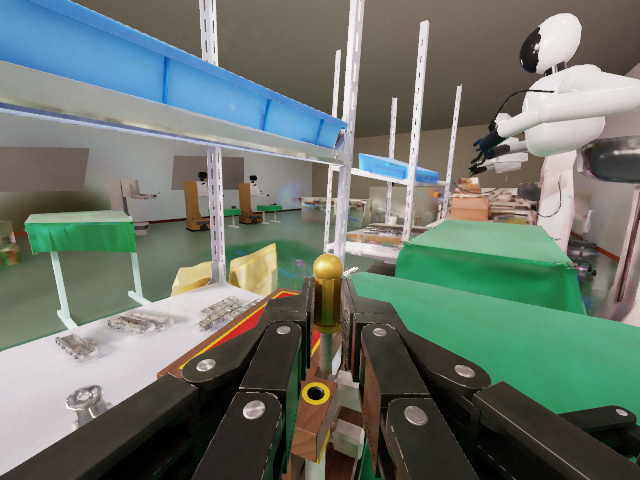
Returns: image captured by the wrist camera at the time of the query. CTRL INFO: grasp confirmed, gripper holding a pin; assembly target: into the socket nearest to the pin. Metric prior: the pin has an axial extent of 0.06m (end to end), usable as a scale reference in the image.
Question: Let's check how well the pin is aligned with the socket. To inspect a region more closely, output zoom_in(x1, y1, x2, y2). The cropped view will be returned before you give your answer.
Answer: zoom_in(270, 300, 400, 430)
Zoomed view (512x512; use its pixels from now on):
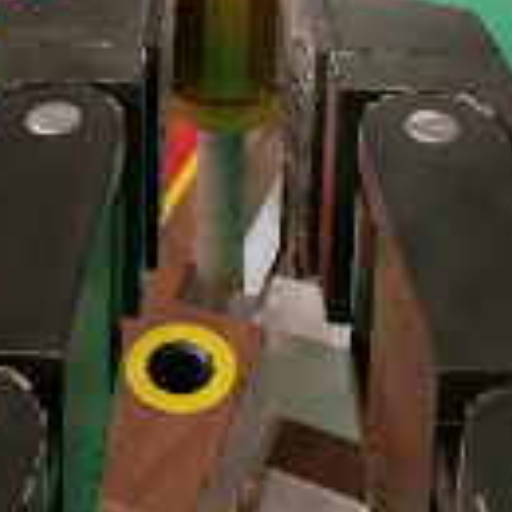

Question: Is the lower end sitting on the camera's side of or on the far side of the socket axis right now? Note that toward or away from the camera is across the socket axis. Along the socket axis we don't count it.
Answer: far side

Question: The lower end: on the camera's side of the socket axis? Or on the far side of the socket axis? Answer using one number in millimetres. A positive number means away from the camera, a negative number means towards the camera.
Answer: +8.8
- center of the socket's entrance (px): (180, 366)
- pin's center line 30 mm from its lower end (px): (224, 59)
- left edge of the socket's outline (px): (149, 365)
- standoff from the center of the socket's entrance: 4.6 mm
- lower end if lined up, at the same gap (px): (181, 332)
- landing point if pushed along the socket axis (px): (217, 311)
